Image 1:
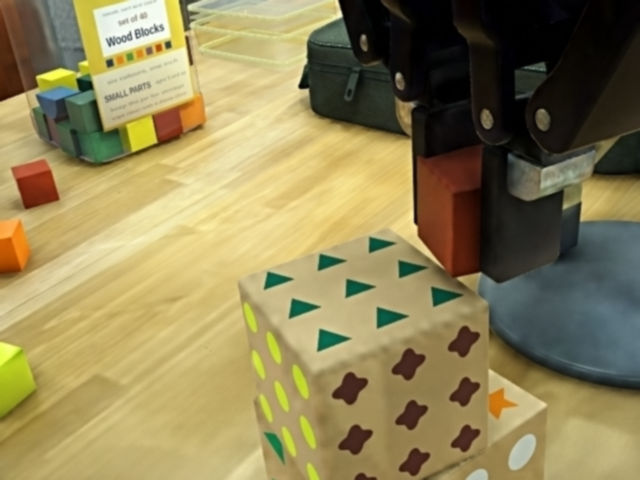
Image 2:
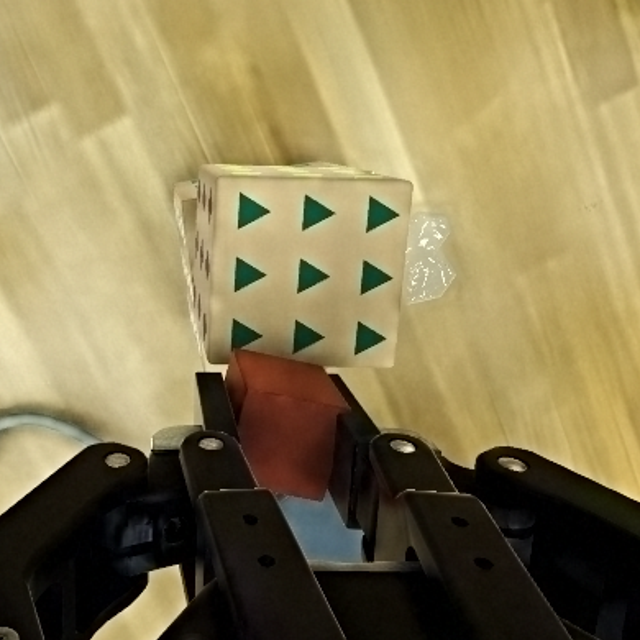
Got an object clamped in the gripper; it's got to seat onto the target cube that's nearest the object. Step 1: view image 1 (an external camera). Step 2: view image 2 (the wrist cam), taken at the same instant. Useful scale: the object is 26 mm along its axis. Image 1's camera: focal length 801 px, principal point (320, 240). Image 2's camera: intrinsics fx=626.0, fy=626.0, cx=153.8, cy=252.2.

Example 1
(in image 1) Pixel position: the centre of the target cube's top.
(356, 287)
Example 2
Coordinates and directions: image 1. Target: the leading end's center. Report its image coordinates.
(474, 248)
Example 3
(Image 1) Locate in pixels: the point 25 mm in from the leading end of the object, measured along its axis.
(477, 167)
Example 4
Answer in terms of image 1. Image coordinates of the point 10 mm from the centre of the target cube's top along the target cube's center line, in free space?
(353, 257)
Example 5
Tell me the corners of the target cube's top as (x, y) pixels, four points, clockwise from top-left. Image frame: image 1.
(235, 276), (388, 224), (490, 300), (313, 370)
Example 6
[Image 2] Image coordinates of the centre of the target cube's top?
(309, 276)
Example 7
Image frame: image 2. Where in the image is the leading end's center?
(266, 397)
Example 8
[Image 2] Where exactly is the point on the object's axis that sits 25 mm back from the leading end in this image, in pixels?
(285, 445)
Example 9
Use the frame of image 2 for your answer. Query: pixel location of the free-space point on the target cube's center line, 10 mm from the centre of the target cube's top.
(319, 285)
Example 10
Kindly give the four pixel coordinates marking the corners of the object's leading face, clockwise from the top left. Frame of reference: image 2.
(232, 346), (323, 365), (298, 446), (210, 428)
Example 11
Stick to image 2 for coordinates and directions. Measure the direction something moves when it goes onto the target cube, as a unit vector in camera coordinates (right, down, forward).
[-0.02, -0.20, 0.98]
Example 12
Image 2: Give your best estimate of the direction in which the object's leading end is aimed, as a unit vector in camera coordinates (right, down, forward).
[0.00, -0.23, 0.97]
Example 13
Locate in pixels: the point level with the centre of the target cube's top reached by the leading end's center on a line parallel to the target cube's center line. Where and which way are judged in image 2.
(261, 387)
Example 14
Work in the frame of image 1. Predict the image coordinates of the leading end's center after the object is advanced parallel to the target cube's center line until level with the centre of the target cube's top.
(474, 269)
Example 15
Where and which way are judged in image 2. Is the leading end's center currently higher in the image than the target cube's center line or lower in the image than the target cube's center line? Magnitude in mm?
lower, 32.3 mm
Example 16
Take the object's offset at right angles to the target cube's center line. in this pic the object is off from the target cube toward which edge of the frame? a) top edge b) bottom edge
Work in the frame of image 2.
b
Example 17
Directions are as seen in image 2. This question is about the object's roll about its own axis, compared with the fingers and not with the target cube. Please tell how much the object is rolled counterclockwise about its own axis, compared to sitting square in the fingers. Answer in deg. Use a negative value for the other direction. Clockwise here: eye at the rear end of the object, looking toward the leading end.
-12
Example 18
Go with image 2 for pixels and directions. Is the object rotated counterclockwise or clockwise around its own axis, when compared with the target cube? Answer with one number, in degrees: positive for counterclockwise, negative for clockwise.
-11
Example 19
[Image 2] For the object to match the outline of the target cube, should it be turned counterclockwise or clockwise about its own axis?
counterclockwise
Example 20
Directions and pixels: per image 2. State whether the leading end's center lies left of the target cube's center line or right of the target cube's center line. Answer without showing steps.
left
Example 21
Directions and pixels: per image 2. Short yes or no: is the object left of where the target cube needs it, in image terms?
Yes
